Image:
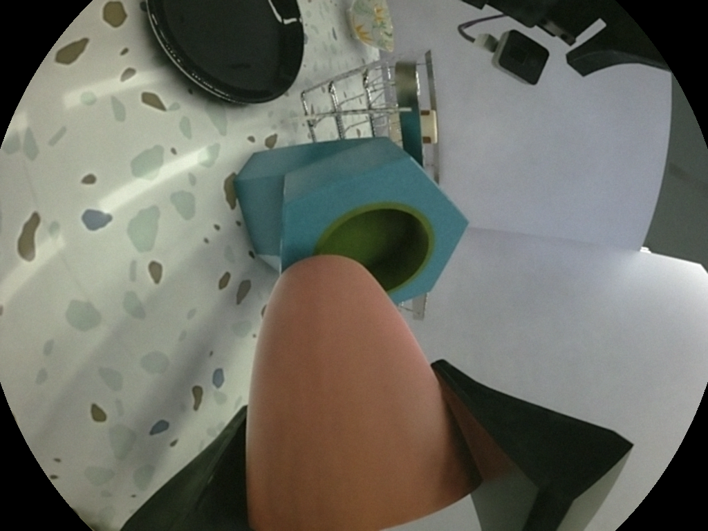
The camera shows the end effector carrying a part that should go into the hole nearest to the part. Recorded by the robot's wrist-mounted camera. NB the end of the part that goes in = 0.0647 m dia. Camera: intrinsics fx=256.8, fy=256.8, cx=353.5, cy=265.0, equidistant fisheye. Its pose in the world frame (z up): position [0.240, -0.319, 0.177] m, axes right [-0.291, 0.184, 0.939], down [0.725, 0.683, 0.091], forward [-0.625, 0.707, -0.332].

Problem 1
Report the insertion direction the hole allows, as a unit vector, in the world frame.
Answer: [-0.87, 0.00, -0.49]

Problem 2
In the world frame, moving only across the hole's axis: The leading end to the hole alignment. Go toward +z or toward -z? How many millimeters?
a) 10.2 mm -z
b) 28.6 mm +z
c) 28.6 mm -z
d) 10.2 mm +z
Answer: b

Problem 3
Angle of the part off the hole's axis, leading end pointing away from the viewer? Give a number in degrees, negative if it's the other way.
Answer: 2.1

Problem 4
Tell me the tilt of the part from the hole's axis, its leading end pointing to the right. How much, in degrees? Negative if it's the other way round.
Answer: 0.2

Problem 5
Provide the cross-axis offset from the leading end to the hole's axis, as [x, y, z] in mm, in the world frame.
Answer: [-16.2, 0.5, 28.6]

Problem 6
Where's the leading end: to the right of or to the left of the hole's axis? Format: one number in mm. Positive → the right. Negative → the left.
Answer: -32.9

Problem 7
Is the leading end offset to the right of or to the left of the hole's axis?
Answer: Left
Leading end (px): (323, 291)
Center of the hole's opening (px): (376, 258)
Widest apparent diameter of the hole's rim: 114 px
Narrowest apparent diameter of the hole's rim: 82 px
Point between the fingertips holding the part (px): (349, 409)
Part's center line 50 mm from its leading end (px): (338, 378)
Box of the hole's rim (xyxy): [319, 208, 428, 296]
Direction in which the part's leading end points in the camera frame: [-0.20, -0.65, 0.73]
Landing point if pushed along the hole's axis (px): (320, 273)
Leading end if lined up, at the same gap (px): (383, 275)
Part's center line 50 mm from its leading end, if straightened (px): (340, 379)
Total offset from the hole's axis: 32.9 mm
